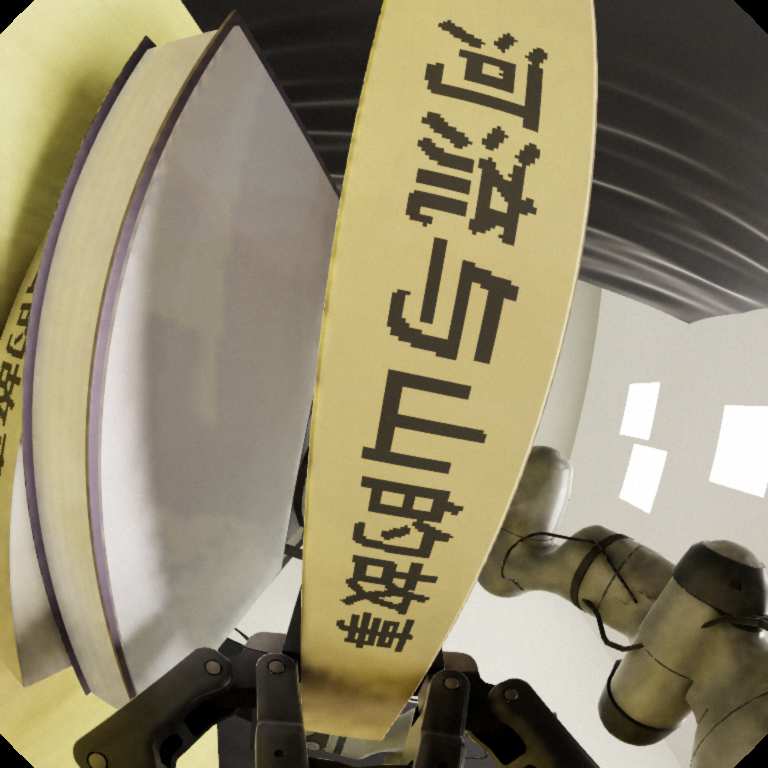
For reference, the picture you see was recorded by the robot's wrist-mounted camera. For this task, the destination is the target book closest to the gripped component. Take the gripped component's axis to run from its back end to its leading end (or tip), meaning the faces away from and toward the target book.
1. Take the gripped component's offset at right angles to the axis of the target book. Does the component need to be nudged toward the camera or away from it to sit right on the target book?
Toward it
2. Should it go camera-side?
Yes.
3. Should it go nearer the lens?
Yes
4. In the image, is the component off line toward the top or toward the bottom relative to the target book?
Toward the top
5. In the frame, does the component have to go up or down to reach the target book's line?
It has to go down in the frame.
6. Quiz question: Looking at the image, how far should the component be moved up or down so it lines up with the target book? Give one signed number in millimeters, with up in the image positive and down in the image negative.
-22 mm
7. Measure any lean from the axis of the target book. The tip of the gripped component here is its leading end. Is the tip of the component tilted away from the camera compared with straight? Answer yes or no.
no
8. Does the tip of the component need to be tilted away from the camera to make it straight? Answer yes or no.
yes
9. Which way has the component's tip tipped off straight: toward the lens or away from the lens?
Toward the lens, by 5°.
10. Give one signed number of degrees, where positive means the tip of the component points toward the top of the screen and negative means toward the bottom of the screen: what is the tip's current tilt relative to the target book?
-5
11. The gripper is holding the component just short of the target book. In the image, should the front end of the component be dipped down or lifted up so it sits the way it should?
up
